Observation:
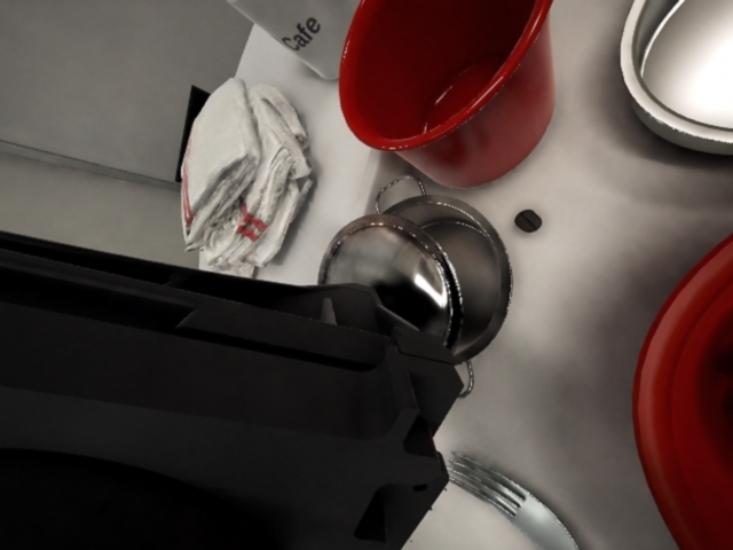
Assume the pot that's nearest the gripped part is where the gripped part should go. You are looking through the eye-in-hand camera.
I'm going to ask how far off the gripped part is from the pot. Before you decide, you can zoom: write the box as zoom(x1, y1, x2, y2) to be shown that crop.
zoom(240, 70, 630, 460)
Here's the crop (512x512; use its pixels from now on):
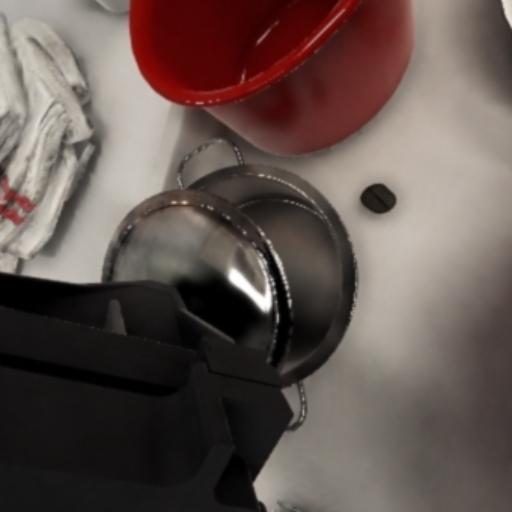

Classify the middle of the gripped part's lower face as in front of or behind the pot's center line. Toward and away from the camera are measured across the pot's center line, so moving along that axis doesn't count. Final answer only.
behind

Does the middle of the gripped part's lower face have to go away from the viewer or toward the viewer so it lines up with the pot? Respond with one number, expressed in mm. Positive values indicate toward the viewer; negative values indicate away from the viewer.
16.7

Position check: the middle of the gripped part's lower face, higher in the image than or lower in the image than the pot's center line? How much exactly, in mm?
lower, 9.7 mm

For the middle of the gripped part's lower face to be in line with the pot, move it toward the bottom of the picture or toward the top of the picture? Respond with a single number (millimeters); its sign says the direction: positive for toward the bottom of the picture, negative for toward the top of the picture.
-9.7

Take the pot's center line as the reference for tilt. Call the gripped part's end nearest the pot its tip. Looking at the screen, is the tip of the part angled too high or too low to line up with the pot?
Too high

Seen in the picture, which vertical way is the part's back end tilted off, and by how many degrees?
Down, 7°

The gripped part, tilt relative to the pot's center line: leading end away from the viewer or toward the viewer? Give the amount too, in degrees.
away, 1°
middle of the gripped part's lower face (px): (179, 304)
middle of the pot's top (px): (229, 278)
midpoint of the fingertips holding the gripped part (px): (153, 304)
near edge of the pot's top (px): (357, 266)
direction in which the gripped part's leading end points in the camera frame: [0.60, -0.10, 0.79]
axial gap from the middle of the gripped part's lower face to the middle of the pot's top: 15.3 mm
